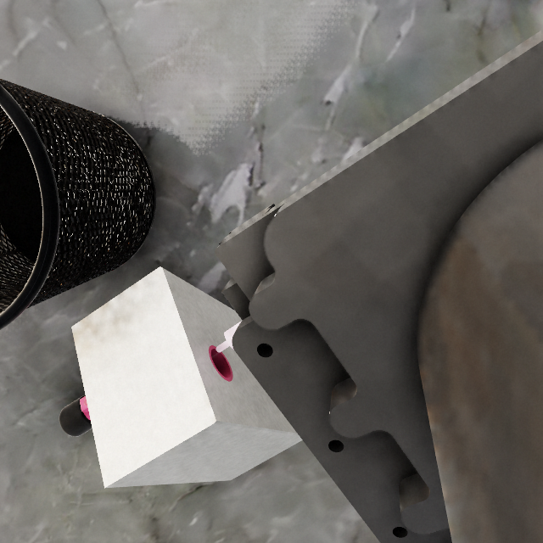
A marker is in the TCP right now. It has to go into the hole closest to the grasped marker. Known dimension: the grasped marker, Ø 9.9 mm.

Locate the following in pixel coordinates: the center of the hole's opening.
(221, 363)
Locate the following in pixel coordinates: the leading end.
(216, 350)
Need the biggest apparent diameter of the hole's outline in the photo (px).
33
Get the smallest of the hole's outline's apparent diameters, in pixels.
12
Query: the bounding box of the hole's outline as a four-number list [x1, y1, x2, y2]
[210, 348, 230, 378]
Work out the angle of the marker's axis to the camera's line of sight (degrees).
72
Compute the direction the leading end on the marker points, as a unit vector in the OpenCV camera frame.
[-0.82, 0.55, 0.13]
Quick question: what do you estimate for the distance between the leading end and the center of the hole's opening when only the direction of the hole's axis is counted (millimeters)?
1.2
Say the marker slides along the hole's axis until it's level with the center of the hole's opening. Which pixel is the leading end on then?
(213, 352)
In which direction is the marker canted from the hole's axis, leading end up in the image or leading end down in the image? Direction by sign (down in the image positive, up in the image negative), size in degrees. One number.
1
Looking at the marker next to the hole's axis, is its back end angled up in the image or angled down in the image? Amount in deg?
1° up
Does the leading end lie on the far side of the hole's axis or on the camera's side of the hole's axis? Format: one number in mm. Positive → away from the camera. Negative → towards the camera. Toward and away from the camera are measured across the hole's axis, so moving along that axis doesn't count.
-0.6
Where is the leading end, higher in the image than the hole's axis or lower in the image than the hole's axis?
Higher
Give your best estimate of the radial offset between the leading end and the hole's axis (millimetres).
4.5
